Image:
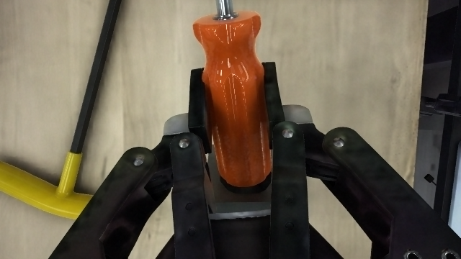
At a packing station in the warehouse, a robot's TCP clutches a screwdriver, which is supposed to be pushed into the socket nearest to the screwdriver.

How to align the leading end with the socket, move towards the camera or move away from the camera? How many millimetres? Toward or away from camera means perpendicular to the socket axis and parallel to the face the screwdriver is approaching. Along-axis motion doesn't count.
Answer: 0.0 mm

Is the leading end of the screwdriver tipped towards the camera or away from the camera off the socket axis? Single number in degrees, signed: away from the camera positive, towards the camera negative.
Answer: 1

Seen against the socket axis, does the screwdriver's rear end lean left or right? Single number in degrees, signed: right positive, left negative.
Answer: -5

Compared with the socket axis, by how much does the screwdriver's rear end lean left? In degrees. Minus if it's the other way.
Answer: 5

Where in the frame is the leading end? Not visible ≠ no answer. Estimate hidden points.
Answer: (245, 173)

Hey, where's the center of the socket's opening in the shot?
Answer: (246, 176)

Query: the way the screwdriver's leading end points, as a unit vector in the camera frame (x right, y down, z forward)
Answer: [0.12, 0.86, 0.50]

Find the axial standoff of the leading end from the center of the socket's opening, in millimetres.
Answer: 2.3 mm

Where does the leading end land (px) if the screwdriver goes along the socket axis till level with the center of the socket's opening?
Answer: (245, 176)

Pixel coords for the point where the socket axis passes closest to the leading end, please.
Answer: (246, 173)
